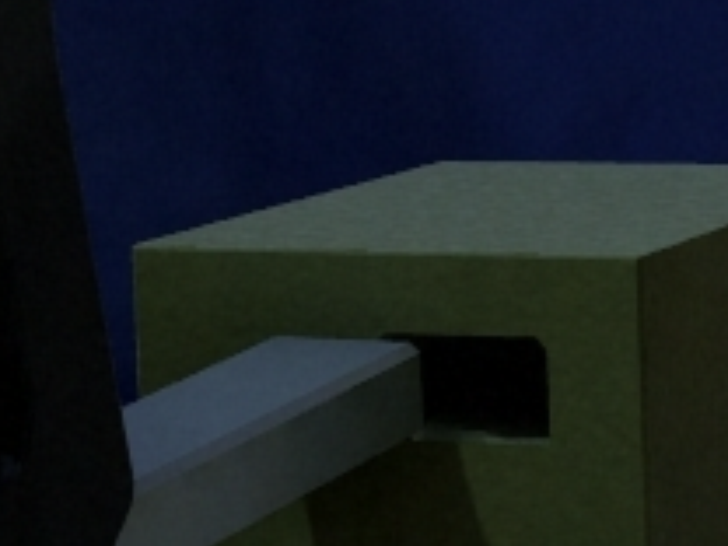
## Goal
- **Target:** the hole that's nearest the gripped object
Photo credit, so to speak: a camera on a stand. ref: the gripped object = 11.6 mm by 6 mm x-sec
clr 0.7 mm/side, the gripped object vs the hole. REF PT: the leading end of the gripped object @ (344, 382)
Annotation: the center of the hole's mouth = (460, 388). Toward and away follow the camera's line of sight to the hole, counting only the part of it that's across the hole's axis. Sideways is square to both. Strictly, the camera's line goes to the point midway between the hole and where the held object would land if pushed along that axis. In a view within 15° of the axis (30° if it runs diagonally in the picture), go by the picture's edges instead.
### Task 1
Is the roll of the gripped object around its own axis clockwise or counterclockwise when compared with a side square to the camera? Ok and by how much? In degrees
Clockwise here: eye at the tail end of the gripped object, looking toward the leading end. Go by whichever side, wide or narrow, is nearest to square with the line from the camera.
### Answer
26° clockwise
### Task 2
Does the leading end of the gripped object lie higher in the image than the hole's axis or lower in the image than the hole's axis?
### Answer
Higher
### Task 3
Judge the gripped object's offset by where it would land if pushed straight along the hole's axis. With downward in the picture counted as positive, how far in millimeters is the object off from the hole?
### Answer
-3.2 mm
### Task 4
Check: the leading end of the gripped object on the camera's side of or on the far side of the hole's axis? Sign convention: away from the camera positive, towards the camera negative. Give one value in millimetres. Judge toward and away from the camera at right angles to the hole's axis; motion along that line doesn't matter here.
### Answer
+7.6
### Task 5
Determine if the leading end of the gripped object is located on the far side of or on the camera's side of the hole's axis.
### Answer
Far side
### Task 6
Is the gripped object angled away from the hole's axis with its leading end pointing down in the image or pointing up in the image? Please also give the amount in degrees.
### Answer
3° up
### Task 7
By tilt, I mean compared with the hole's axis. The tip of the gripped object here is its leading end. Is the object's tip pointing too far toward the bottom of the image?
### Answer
No
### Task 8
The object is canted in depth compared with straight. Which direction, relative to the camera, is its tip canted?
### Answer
Toward the camera
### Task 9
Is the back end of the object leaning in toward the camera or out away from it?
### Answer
away
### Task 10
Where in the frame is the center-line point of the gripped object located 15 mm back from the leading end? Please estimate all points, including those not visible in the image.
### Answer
(242, 433)
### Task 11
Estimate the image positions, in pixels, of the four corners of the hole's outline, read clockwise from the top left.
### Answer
(372, 332), (546, 337), (550, 445), (377, 438)
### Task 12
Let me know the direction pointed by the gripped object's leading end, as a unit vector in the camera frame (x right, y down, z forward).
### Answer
[0.38, -0.16, 0.91]
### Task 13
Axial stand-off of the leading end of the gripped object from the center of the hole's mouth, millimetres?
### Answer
1.0 mm
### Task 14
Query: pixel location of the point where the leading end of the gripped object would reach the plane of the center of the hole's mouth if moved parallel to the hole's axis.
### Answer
(350, 380)
